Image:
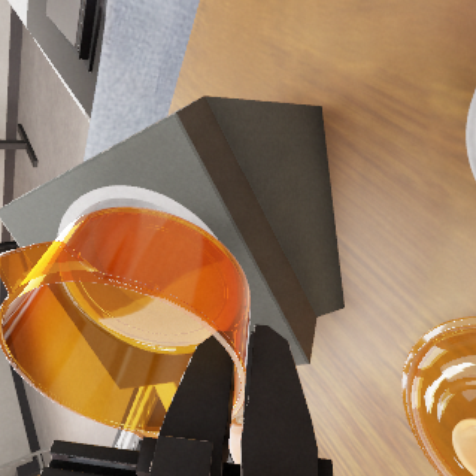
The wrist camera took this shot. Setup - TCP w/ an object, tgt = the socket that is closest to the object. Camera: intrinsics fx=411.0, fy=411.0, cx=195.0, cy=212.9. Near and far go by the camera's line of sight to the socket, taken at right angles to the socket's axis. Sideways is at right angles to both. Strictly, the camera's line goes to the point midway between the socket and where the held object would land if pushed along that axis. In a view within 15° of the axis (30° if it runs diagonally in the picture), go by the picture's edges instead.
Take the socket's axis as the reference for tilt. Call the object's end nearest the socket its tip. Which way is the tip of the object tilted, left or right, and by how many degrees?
Left, 12 degrees
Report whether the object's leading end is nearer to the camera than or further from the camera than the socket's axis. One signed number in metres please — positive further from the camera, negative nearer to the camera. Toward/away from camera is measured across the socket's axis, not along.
-0.0218
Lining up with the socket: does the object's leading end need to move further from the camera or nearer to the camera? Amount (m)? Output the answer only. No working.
0.0218 m further
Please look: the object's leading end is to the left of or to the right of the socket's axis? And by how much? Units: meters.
0.0050 m right
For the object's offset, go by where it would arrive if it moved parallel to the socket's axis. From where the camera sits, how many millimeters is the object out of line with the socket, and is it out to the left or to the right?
5.0 mm, to the right
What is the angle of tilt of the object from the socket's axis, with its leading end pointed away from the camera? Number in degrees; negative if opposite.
-3
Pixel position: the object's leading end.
(150, 284)
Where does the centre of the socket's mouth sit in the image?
(141, 277)
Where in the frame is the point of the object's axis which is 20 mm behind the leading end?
(135, 324)
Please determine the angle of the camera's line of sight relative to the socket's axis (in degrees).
45
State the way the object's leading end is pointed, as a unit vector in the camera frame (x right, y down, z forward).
[0.19, -0.58, 0.79]
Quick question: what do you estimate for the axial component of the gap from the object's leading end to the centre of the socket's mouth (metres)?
0.0217
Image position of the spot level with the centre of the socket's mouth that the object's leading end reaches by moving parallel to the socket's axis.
(171, 256)
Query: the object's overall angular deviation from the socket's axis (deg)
13
